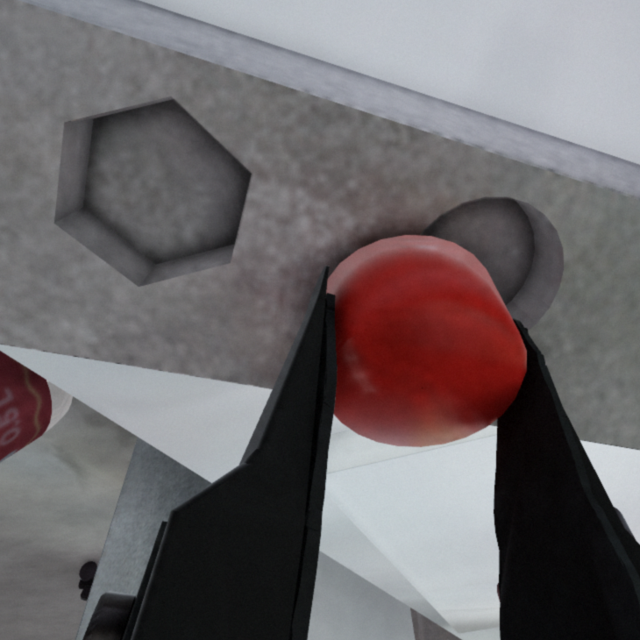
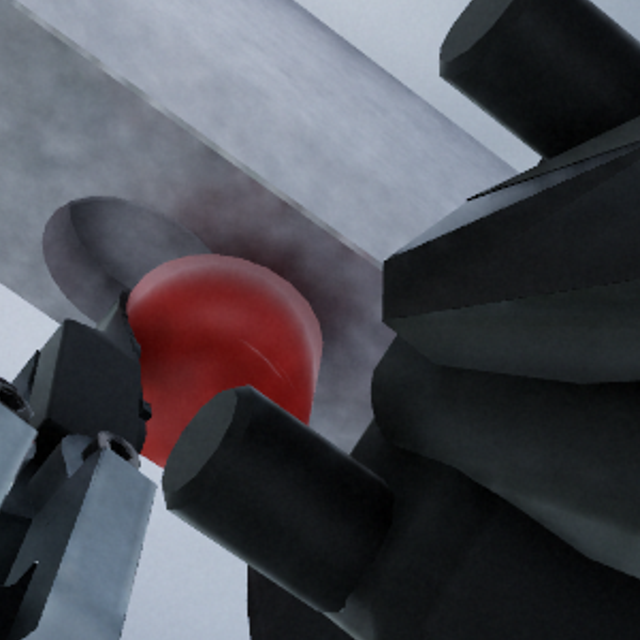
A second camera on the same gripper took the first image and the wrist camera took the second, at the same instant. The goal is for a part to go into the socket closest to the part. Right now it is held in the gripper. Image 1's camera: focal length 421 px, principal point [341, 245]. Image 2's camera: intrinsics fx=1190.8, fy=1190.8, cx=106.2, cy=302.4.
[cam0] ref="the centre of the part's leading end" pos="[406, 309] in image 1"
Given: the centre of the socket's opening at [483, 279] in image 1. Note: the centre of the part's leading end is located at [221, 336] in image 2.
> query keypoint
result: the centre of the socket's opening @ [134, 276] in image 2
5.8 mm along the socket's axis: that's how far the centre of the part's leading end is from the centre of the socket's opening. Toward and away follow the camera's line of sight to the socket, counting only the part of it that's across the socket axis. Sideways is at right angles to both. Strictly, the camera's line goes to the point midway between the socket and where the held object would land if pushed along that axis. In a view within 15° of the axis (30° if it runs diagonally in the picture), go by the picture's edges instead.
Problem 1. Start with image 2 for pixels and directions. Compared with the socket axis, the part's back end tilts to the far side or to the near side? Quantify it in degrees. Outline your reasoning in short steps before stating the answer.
If it were straight, the part would be seen about 52° from end-on
It's seen about 40° from end-on
Its back end leans 52 - 40 = 12° to the near side, so its leading end points to the far side
Answer: 12 degrees to the near side
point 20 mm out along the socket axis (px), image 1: [541, 334]
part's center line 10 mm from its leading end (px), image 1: [414, 350]
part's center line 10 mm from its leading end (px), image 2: [209, 378]
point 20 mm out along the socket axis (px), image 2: [83, 365]
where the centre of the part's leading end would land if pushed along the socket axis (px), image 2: [234, 310]
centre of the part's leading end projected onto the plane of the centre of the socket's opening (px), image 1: [398, 295]
